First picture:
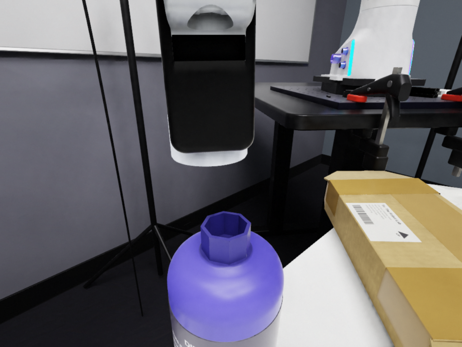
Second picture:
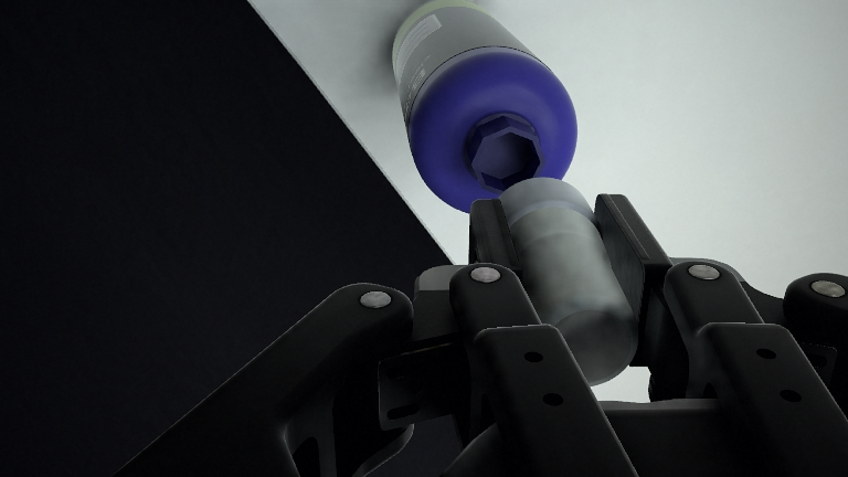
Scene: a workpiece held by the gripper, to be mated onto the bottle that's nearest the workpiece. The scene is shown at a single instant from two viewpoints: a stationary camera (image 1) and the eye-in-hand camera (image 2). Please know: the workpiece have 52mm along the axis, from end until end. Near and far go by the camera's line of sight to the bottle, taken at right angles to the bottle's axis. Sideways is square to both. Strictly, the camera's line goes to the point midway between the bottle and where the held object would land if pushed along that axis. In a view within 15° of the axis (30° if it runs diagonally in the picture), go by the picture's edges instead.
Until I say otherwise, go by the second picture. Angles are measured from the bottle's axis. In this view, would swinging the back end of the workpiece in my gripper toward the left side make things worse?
Yes
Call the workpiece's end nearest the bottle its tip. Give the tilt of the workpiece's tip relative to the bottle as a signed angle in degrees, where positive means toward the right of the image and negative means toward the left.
+3°
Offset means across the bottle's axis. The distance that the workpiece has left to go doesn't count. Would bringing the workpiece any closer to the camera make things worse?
No
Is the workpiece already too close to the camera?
No
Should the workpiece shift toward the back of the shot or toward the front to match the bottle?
Toward the front
